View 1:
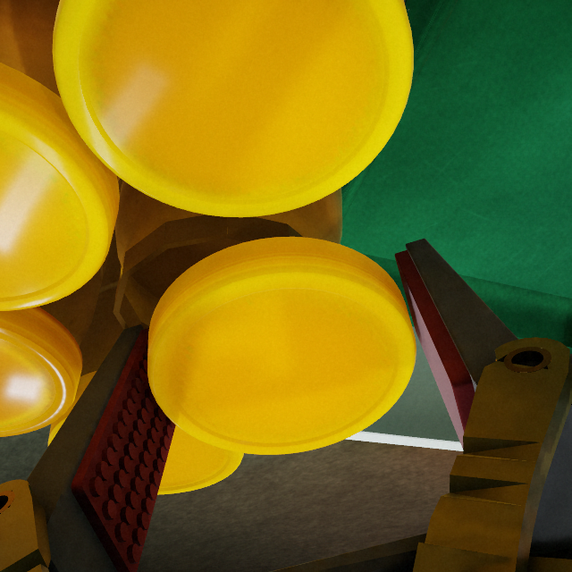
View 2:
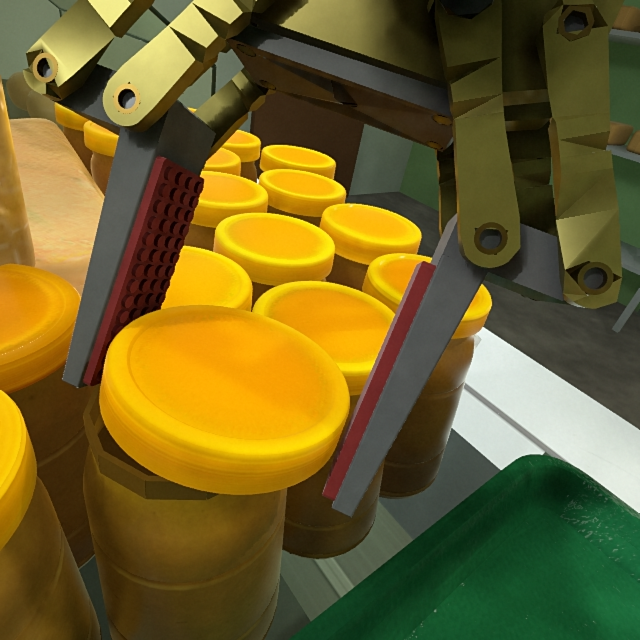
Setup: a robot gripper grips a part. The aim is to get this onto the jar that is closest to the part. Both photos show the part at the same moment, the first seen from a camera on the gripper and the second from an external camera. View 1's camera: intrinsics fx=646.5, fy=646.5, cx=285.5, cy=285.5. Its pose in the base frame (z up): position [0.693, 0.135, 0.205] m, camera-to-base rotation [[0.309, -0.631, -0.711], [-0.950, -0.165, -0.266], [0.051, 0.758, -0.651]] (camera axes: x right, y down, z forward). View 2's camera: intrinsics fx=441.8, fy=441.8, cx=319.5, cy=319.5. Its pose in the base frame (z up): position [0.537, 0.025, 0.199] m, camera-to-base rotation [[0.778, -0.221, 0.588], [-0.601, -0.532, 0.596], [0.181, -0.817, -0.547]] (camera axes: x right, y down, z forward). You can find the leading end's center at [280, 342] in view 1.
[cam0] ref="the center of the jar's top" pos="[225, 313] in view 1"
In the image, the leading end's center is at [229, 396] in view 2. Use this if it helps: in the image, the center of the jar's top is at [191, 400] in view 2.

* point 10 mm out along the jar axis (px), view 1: [225, 348]
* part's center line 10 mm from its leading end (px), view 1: [284, 374]
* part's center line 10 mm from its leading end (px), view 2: [238, 365]
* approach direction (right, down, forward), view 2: [-0.18, 0.82, 0.55]
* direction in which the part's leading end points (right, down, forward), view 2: [-0.31, 0.85, 0.44]
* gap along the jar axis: 9.6 mm
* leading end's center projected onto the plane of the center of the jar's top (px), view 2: [226, 423]
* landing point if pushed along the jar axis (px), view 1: [278, 309]

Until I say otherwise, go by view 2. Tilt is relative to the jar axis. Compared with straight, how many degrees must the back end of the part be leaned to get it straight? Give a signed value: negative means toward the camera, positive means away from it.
-4.9°

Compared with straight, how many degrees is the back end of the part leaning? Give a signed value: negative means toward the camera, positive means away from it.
+4.9°

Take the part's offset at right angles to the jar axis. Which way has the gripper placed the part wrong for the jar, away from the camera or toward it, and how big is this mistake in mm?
Toward the camera, 8.0 mm.

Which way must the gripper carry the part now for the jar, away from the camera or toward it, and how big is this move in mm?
Away from the camera, 8.0 mm.

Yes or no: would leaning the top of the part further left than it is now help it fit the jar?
yes

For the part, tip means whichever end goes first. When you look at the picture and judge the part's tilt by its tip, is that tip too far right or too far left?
The tip is too far left.

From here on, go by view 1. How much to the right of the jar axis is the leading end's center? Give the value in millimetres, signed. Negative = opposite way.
+12.5

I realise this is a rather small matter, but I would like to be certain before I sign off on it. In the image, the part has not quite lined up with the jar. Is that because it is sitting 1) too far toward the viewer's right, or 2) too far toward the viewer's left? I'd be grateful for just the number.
1
